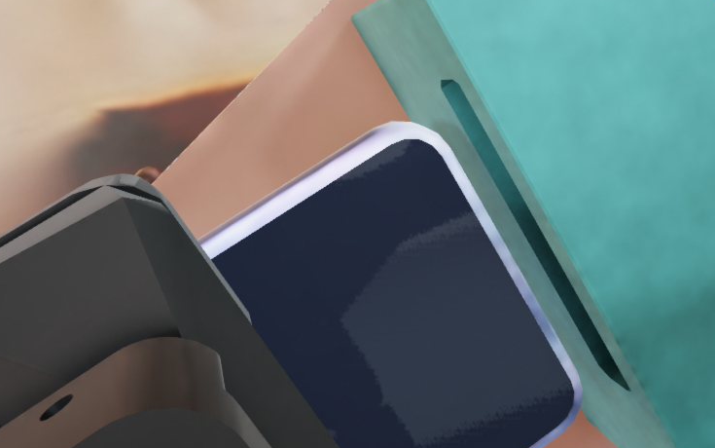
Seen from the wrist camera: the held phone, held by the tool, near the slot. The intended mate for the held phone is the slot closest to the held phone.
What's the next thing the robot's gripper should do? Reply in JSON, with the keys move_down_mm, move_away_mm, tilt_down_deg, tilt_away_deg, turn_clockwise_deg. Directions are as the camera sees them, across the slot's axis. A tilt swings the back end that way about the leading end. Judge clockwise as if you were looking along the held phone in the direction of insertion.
{"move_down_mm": -0.2, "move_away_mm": -0.1, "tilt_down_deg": 0, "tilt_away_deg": -1, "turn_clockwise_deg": -2}
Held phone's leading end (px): [510, 261]
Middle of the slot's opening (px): [537, 241]
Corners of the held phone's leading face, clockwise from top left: [424, 122], [441, 127], [591, 391], [567, 370]
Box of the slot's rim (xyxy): [436, 79, 633, 395]
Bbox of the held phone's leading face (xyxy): [424, 122, 591, 391]
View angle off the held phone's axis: 79 deg
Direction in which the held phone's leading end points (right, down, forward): [0.83, -0.54, 0.15]
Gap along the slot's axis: 7 mm
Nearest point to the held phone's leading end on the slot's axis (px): [510, 260]
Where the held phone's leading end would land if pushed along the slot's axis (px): [537, 242]
